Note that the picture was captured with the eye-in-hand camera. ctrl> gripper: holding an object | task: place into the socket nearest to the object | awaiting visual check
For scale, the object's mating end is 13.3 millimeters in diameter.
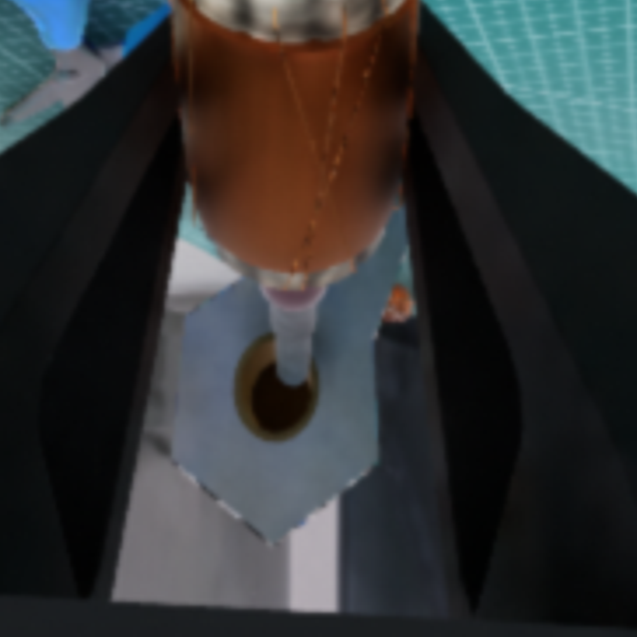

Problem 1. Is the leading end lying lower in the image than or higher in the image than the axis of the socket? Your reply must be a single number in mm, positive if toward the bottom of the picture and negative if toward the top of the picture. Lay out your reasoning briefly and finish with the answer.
Leading end at [292, 369], socket at [276, 385]
Gap along the axis ≈ 5.9 mm
Pushed straight in, it lands at [293, 371]
Its miss has a component of 13.1 px toward the top of the picture
Scale that way ≈ 6.45 px/mm
Offset = 13.1 / 6.45 = 2.0 mm
Answer: -2.0

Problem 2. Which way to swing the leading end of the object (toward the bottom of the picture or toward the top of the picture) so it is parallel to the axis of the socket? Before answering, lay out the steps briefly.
Leading end at [292, 369]
50 mm back along its center line: [294, 206]
If it were straight, that would be at [288, 335]
The difference has a component of 131.9 px toward the top of the picture
At about 7.75 px/mm, that's 131.9 / 7.75 = 17.0 mm
Its back end leans asin(17.0 / 50) = 20° that way, so its leading end points toward the bottom of the picture
Answer: up

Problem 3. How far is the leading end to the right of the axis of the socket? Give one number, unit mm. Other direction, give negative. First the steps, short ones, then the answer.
Leading end at [292, 369], socket at [276, 385]
Gap along the axis ≈ 5.9 mm
Pushed straight in, it lands at [293, 371]
Its miss has a component of 16.9 px to the right
Scale that way ≈ 5.06 px/mm
Offset = 16.9 / 5.06 = 3.3 mm
Answer: +3.3
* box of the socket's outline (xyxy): [240, 340, 312, 432]
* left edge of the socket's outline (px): [240, 385]
